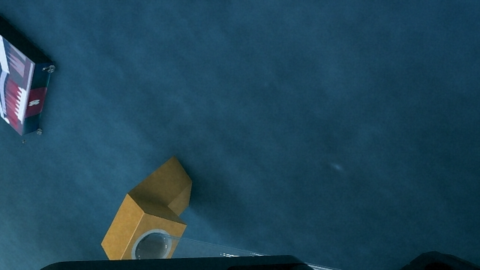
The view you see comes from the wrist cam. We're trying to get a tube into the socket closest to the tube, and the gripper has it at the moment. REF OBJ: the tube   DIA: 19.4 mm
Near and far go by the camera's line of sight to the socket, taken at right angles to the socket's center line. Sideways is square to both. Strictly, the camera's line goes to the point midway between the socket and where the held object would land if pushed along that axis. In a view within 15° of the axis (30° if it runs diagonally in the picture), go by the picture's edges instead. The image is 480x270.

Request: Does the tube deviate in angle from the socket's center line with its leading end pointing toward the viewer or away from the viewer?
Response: Away

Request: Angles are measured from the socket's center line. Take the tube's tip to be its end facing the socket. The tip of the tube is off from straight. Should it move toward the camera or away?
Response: toward

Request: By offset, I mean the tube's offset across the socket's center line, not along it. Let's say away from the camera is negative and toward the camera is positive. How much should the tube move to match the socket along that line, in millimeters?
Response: -4 mm

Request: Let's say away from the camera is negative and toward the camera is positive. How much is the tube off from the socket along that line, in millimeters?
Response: +4 mm

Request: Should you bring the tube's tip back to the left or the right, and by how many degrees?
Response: The right, 19°

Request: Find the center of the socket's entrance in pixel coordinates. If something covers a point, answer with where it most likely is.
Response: (152, 248)

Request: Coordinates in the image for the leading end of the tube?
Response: (152, 249)

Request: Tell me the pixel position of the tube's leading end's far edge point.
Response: (161, 259)

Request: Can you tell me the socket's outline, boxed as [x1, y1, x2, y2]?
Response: [135, 232, 168, 265]

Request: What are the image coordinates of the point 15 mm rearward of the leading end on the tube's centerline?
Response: (167, 253)

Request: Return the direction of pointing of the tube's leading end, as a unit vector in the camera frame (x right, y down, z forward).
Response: [-0.74, 0.08, 0.67]

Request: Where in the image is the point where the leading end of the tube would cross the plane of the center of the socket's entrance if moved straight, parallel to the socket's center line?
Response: (148, 244)
